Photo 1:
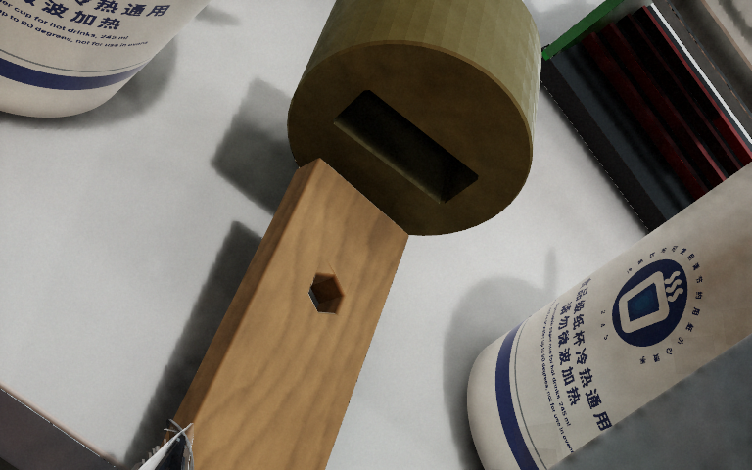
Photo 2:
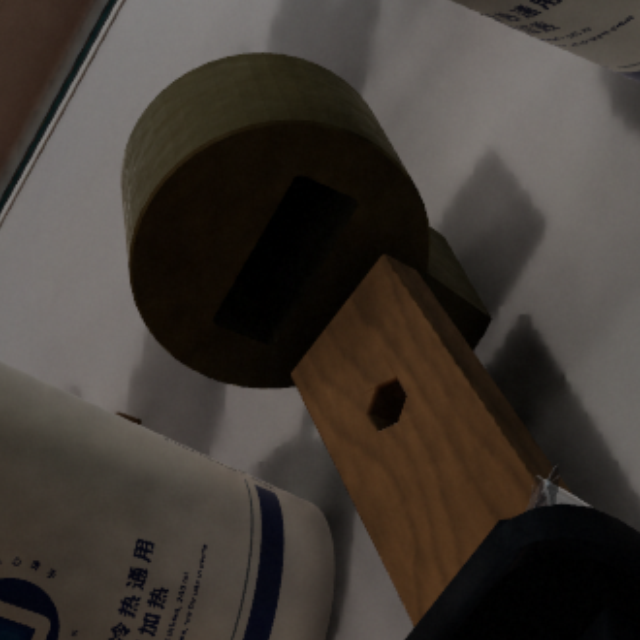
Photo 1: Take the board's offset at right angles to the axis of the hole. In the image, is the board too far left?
Yes

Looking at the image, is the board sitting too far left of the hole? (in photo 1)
Yes

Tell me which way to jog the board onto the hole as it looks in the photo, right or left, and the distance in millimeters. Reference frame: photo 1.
Right, 7.1 millimeters

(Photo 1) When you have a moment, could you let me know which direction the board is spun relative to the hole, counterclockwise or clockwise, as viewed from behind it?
Clockwise

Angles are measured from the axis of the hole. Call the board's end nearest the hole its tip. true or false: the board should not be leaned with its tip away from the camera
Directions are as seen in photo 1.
false

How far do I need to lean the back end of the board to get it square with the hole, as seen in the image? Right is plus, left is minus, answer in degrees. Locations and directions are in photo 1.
5°

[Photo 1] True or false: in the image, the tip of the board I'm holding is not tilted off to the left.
True

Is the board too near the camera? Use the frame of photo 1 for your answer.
No

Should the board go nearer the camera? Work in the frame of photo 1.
Yes
